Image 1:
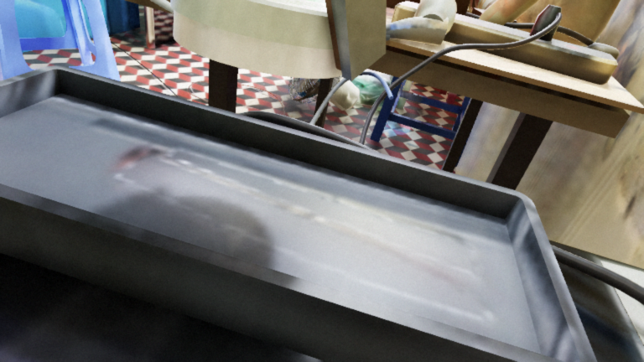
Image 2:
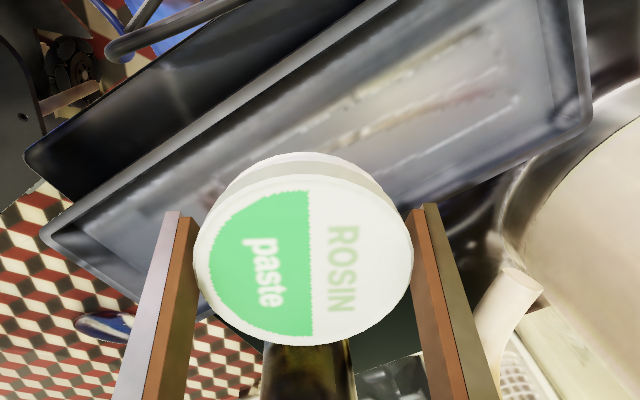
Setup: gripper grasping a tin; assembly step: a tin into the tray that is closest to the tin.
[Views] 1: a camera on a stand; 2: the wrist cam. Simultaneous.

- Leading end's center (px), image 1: (264, 49)
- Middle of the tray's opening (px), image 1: (238, 172)
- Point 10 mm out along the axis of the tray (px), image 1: (240, 150)
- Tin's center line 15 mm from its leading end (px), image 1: (271, 2)
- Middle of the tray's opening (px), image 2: (302, 182)
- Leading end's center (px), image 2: (305, 237)
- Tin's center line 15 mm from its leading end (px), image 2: (305, 267)
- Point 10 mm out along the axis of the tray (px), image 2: (303, 193)
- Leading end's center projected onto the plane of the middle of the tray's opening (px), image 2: (302, 168)
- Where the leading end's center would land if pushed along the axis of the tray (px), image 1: (253, 167)
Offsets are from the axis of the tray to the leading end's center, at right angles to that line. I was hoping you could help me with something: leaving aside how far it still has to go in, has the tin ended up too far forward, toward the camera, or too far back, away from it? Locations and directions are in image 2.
forward
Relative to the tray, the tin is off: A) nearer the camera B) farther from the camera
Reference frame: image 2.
A
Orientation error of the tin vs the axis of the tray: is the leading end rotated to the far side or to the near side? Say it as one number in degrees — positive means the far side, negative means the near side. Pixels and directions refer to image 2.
5
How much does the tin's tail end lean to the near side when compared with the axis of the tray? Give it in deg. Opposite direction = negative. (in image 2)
5
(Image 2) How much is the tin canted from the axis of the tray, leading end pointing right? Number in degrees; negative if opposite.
1
